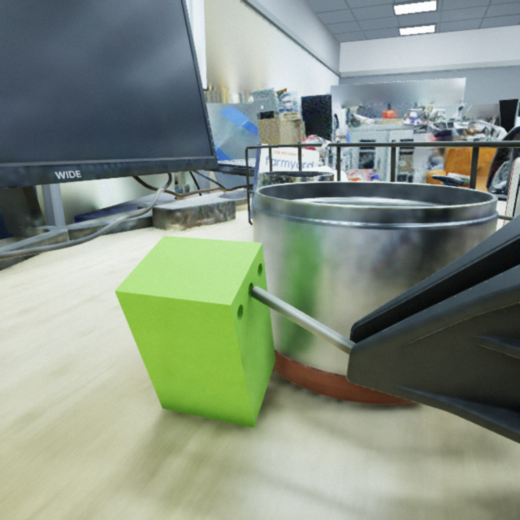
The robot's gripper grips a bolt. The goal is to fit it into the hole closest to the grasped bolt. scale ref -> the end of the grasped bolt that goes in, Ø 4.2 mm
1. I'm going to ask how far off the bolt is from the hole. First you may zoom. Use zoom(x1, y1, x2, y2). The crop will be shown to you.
zoom(220, 240, 350, 370)
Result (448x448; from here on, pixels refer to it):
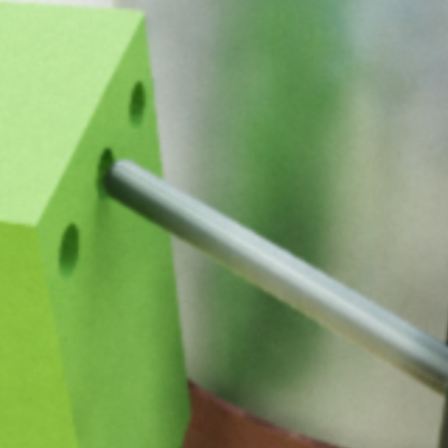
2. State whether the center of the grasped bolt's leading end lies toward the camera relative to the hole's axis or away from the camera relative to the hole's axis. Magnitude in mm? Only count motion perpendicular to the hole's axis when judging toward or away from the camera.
0.4 mm toward
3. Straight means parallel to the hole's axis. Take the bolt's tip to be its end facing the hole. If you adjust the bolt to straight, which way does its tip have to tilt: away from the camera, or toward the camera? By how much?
Toward the camera, 5 degrees
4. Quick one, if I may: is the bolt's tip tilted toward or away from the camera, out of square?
Away
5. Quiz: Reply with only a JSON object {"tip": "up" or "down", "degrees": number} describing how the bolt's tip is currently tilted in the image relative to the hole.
{"tip": "up", "degrees": 23}
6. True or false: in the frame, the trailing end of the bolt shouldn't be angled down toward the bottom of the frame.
True
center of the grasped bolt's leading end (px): [111, 173]
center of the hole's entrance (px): [105, 174]
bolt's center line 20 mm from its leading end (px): [280, 273]
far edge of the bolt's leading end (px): [118, 175]
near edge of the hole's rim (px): [96, 173]
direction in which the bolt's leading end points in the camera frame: [-0.82, -0.45, 0.37]
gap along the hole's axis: 0.7 mm
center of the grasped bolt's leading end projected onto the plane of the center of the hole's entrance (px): [104, 172]
